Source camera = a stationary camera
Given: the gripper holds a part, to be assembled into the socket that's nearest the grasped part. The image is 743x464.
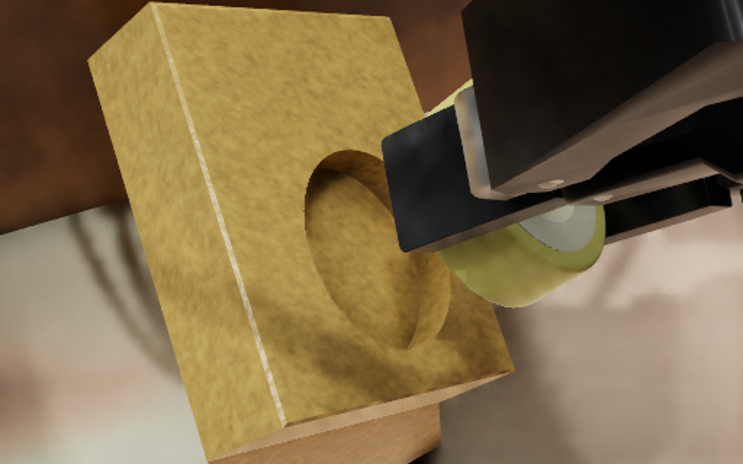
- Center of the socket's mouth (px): [380, 247]
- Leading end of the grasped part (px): [477, 210]
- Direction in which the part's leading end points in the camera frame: [-0.61, 0.45, 0.65]
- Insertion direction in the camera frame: [-0.64, 0.37, 0.67]
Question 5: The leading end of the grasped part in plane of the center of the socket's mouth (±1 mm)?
No
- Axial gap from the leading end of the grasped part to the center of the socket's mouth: 26.7 mm
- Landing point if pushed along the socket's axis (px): [386, 259]
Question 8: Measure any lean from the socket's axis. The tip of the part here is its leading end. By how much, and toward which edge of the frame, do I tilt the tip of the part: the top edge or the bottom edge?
4.6° toward the top edge
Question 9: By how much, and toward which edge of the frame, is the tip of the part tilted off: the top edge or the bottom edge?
4.6° toward the bottom edge
